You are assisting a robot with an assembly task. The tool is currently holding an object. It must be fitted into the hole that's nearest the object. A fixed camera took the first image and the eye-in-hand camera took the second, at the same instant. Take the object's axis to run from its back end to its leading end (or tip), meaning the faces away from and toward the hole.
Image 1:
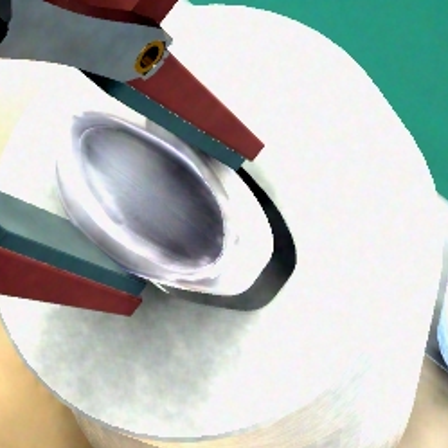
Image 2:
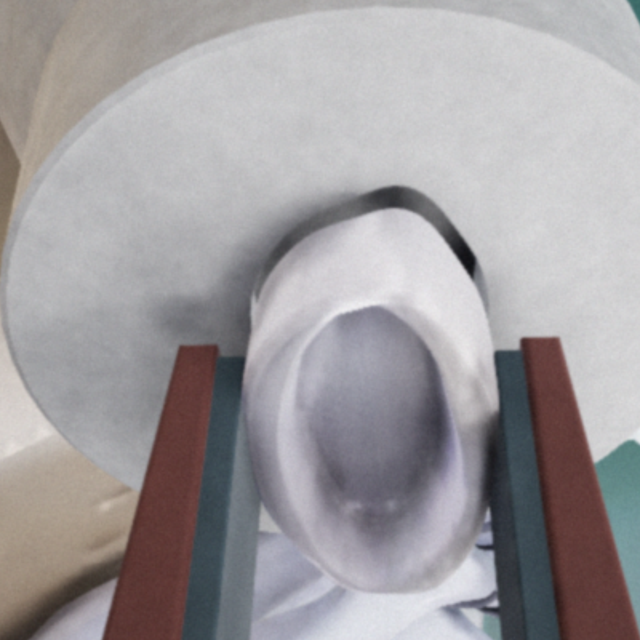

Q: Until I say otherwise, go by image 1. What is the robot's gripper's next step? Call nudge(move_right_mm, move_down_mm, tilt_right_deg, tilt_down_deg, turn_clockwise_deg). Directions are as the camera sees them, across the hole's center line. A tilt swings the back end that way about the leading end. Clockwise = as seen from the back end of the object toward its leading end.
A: nudge(1.7, 1.1, 5, -2, 0)
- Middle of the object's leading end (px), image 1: [172, 205]
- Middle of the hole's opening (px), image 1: [189, 217]
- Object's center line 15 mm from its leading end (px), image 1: [140, 189]
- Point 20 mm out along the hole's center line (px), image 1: [156, 192]
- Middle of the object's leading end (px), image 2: [372, 367]
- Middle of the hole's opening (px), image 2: [372, 344]
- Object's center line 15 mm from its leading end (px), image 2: [372, 463]
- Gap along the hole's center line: 5.7 mm
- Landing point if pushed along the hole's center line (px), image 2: [369, 333]
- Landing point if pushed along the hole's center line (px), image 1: [181, 213]
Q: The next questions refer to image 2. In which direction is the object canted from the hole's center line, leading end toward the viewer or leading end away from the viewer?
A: Away
